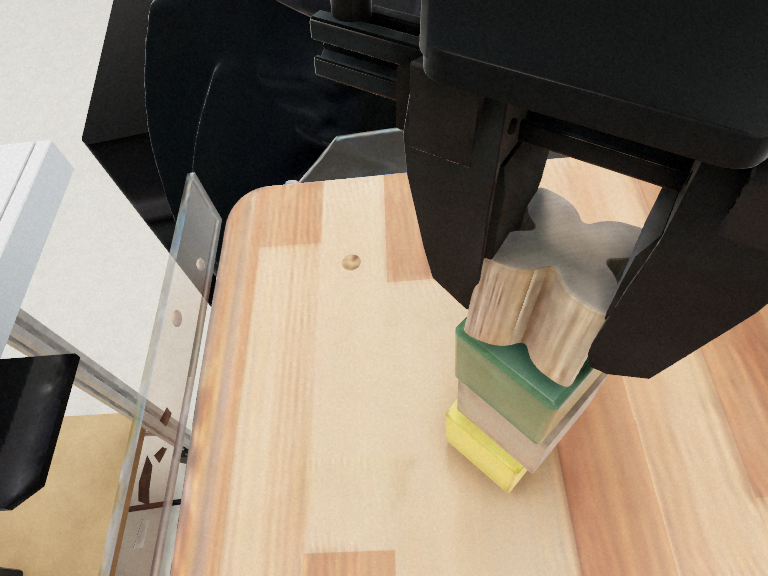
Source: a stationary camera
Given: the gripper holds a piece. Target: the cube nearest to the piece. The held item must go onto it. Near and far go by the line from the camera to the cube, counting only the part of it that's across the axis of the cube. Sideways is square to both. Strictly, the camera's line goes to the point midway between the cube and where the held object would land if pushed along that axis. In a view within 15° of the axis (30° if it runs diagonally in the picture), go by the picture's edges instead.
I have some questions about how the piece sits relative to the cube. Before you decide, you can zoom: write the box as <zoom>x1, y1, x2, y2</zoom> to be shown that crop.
<zoom>350, 200, 700, 550</zoom>
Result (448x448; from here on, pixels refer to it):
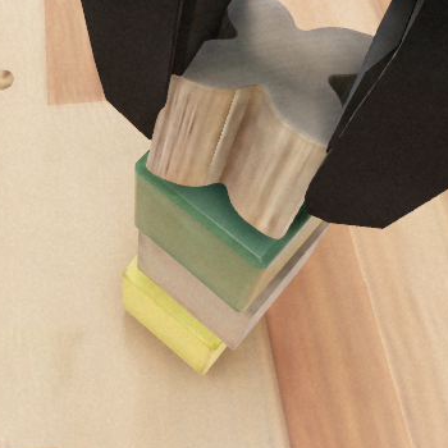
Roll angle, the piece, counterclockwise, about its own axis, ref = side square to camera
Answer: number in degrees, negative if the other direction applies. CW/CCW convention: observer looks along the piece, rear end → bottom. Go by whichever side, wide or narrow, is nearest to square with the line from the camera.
-8
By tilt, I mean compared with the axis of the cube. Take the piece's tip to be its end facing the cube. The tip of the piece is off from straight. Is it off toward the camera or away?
toward
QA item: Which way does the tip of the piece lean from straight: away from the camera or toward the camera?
The tip leans 10° toward the camera.
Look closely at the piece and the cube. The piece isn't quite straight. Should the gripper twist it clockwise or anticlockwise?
clockwise
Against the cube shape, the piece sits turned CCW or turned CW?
CCW
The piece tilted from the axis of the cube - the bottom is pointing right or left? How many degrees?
3 deg left
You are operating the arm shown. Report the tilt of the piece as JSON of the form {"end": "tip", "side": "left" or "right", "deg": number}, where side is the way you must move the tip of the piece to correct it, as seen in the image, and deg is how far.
{"end": "tip", "side": "right", "deg": 3}
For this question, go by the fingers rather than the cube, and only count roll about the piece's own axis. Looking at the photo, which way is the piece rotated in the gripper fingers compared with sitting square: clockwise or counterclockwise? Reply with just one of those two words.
clockwise
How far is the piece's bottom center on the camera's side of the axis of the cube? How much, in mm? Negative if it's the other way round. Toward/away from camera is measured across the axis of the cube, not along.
3
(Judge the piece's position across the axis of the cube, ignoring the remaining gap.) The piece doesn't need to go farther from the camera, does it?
Yes, it does.
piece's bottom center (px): (240, 156)
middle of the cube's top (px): (246, 158)
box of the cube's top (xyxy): [130, 65, 365, 270]
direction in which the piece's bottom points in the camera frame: [-0.01, 0.63, 0.77]
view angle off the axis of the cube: 29 deg
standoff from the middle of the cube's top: 6 mm
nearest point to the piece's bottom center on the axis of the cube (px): (251, 143)
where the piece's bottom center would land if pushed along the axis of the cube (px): (236, 171)
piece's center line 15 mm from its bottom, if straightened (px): (254, 109)
